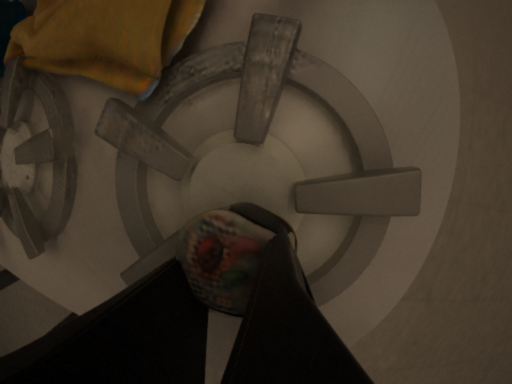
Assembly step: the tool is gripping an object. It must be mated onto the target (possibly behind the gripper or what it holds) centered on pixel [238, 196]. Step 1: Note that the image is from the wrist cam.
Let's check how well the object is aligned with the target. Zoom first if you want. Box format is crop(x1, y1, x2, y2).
crop(160, 40, 460, 340)
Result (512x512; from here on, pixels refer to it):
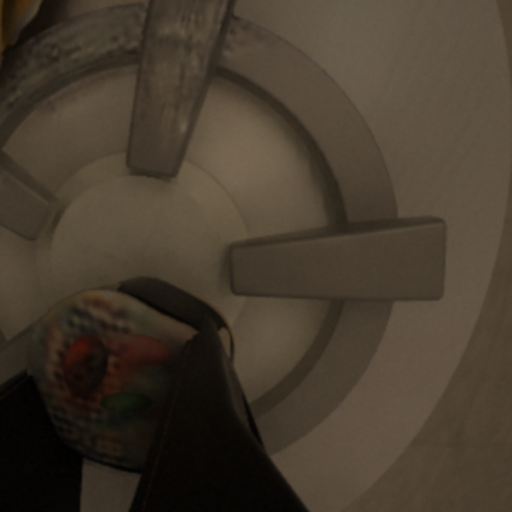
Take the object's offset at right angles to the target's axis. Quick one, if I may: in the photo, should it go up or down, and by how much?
Up, 14.4 mm
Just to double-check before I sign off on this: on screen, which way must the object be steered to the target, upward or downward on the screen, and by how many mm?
Upward, 14.4 mm
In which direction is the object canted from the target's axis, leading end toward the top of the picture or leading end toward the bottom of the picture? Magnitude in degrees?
0 degrees
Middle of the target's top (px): [134, 267]
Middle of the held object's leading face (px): [157, 352]
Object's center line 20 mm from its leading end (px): [136, 399]
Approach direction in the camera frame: [0.15, -0.19, 0.97]
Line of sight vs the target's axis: 17 degrees
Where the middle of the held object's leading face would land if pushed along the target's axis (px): [168, 327]
